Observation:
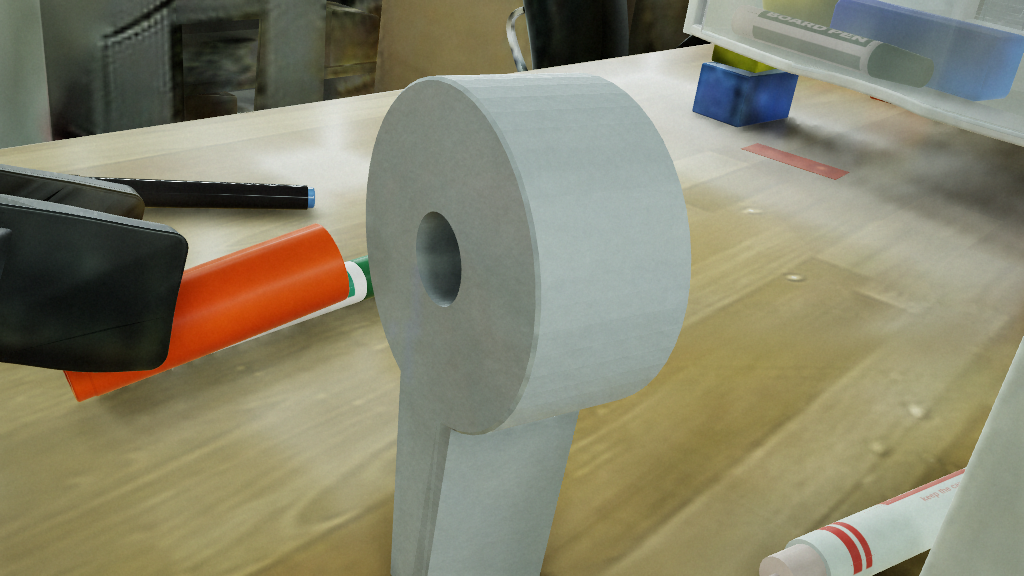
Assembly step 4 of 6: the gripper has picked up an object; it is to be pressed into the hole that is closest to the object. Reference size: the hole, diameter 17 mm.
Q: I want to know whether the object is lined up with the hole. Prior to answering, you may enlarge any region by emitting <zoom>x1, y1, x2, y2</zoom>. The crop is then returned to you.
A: <zoom>120, 60, 540, 480</zoom>
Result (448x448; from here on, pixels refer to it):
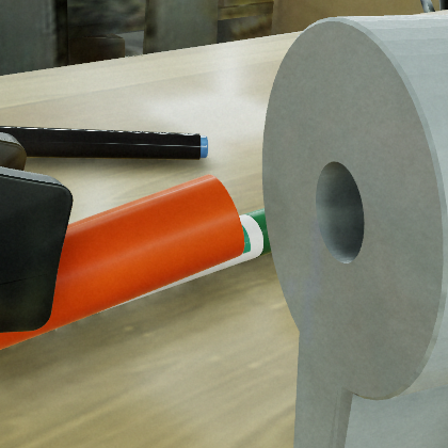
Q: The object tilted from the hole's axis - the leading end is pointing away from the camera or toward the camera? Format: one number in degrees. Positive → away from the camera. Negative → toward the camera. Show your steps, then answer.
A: If it were straight, the object would be seen about 69° from end-on
It's seen about 73° from end-on
Its tail end leans 73 - 69 = 4° away from the camera, so its leading end points toward the camera
Answer: -4
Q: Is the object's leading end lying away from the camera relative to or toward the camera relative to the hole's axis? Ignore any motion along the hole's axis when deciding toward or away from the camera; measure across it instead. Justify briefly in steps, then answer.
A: Leading end at (224, 215), hole at (339, 212)
Gap along the axis ≈ 16.3 mm
Pushed straight in, it lands at (312, 203)
Its miss has a component of 24.5 px away from the camera
Scale that way ≈ 2.62 px/mm
Offset = 24.5 / 2.62 = 9.4 mm
Answer: away
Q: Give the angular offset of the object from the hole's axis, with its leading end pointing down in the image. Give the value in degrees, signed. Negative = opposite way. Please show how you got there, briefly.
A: Leading end at (224, 215)
20 mm back along its center line: (109, 258)
If it were straight, that would be at (103, 230)
The difference has a component of 28.5 px down in the image
At about 6.41 px/mm, that's 28.5 / 6.41 = 4.4 mm
Its tail end leans asin(4.4 / 20) = 13° that way, so its leading end points up in the image
Answer: -13
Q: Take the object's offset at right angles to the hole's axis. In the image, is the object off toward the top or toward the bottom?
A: Top
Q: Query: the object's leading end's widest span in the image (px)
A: 87 px
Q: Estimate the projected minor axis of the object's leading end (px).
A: 26 px
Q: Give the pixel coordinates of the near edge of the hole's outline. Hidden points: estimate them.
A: (363, 209)
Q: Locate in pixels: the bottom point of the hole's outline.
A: (346, 263)
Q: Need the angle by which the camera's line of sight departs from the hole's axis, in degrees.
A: 63°
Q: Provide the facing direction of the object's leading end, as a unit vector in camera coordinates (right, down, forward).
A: [0.82, -0.36, 0.45]
